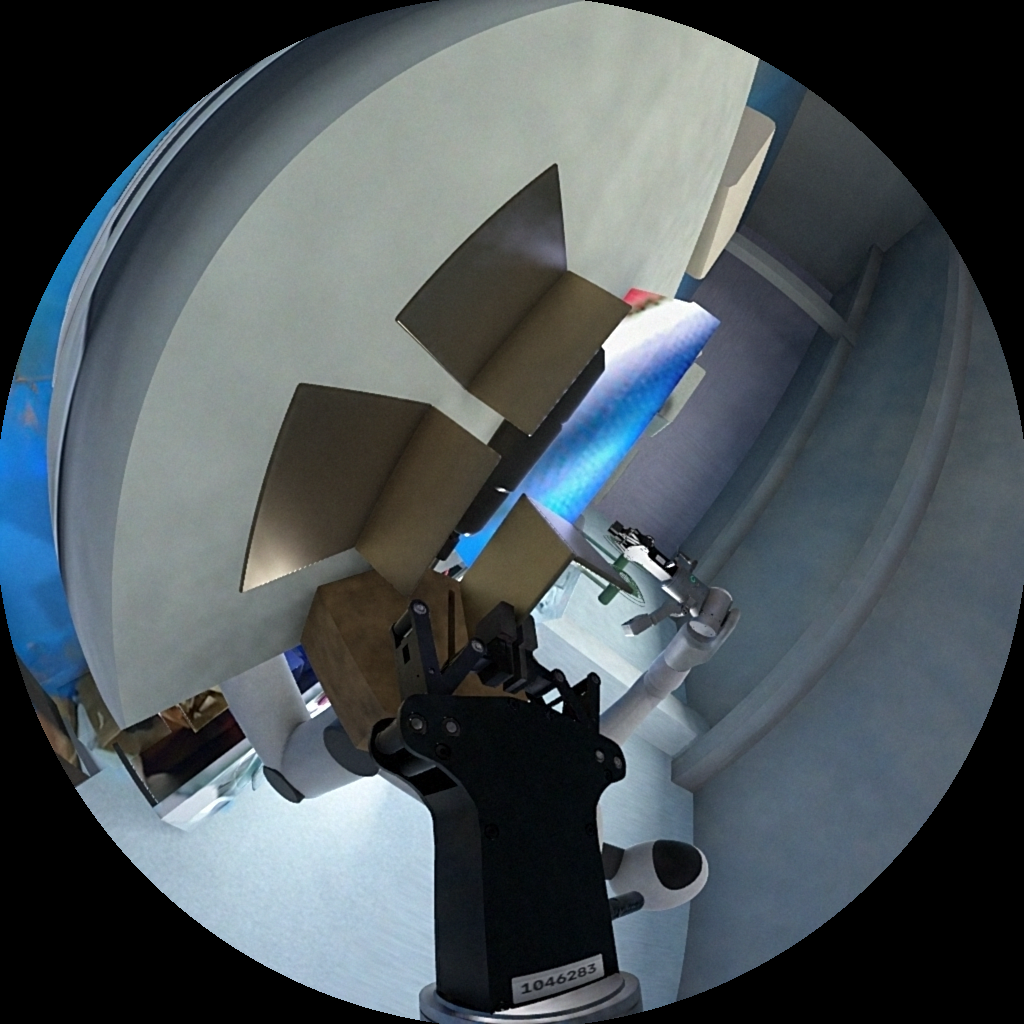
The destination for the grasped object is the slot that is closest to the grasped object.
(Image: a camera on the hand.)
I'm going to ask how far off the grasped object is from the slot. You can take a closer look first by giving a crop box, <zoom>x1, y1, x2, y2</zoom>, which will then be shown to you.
<zoom>310, 440, 650, 780</zoom>
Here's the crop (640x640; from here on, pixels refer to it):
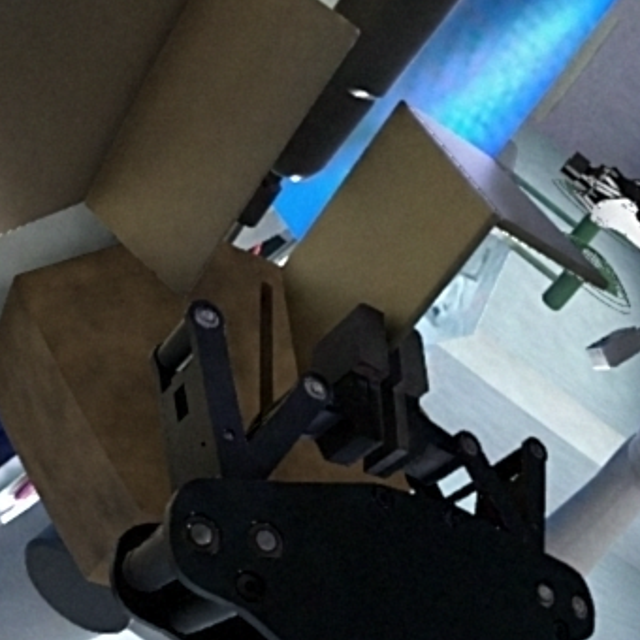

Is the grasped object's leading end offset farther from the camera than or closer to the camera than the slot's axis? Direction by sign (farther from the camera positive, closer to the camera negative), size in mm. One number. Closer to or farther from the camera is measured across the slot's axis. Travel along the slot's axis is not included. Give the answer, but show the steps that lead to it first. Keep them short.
Leading end at (294, 342), slot at (266, 375)
Gap along the axis ≈ 11.0 mm
Pushed straight in, it lands at (276, 364)
Its miss has a component of 14.9 px farther from the camera
Scale that way ≈ 2.26 px/mm
Offset = 14.9 / 2.26 = 6.6 mm
Answer: +6.6

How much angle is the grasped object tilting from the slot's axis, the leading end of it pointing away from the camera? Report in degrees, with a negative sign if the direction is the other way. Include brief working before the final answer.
Leading end at (294, 342)
50 mm back along its center line: (396, 206)
If it were straight, that would be at (392, 218)
The difference has a component of 15.1 px farther from the camera
At about 1.64 px/mm, that's 15.1 / 1.64 = 9.2 mm
Its rear end leans asin(9.2 / 50) = 11° that way, so its leading end points closer to the camera
Answer: -11

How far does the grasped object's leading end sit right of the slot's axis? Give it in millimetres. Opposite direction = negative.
+0.3
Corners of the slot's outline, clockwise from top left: (260, 280), (272, 285), (276, 498), (259, 494)
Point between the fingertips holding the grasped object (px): (366, 331)
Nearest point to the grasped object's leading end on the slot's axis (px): (284, 353)
